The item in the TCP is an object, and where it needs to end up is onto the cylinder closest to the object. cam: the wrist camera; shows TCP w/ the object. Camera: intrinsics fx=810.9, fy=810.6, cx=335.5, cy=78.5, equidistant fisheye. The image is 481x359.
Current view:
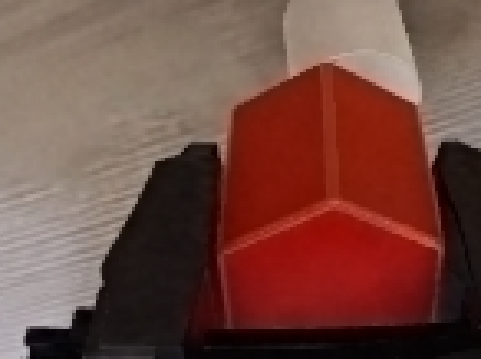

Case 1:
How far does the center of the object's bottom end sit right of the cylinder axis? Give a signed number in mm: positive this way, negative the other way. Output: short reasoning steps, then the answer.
Leading end at [325, 146], cylinder at [358, 102]
Gap along the axis ≈ 10.5 mm
Pushed straight on, it lands at [320, 111]
Its miss has a component of 38.9 px left
Scale that way ≈ 4.58 px/mm
Offset = 38.9 / 4.58 = 8.5 mm
Answer: -8.5
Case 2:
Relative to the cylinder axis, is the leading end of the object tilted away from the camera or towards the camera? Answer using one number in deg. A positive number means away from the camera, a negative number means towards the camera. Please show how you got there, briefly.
If it were straight, the object would be seen about 47° from end-on
It's seen about 40° from end-on
Its tail end leans 47 - 40 = 7° towards the camera, so its leading end points away from the camera
Answer: 7
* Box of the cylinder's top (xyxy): [292, 52, 422, 147]
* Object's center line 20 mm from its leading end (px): [328, 213]
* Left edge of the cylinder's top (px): [292, 114]
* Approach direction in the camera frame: [-0.12, -0.67, 0.73]
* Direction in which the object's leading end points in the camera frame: [-0.04, -0.58, 0.81]
